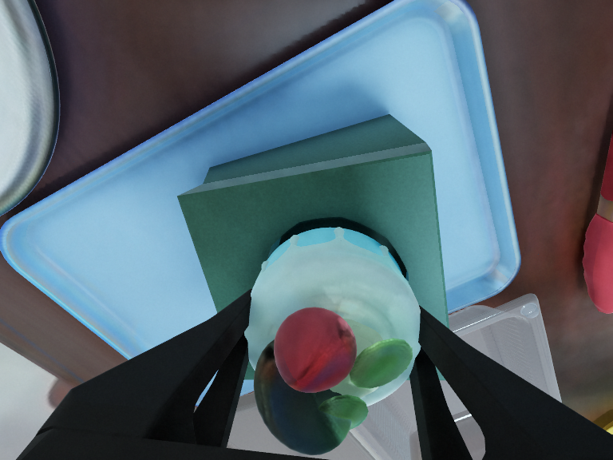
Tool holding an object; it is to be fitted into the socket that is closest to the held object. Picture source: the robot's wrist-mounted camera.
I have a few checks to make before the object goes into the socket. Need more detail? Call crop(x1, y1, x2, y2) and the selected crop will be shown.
crop(170, 130, 500, 460)
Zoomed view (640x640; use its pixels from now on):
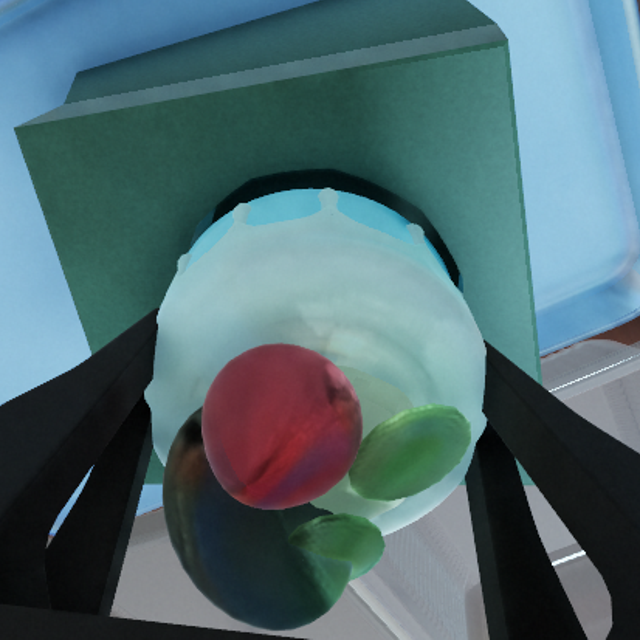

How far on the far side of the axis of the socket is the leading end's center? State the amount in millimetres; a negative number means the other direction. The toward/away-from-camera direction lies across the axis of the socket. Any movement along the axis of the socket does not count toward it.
0.4

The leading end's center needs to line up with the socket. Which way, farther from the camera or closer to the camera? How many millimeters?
closer, 0.4 mm

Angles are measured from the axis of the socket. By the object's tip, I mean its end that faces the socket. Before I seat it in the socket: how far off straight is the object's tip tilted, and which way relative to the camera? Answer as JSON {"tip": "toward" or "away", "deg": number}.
{"tip": "away", "deg": 4.3}

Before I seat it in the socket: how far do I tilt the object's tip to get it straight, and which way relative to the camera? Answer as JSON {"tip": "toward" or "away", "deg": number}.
{"tip": "toward", "deg": 4.3}
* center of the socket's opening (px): (317, 302)
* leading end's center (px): (311, 322)
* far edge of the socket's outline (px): (284, 409)
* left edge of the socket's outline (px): (184, 258)
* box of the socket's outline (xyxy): [182, 169, 462, 416]
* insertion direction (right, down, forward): [0.23, -0.36, 0.91]
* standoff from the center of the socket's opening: 8.8 mm
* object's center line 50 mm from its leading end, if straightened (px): (262, 484)
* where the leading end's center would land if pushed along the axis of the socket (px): (317, 303)
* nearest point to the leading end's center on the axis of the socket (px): (311, 321)
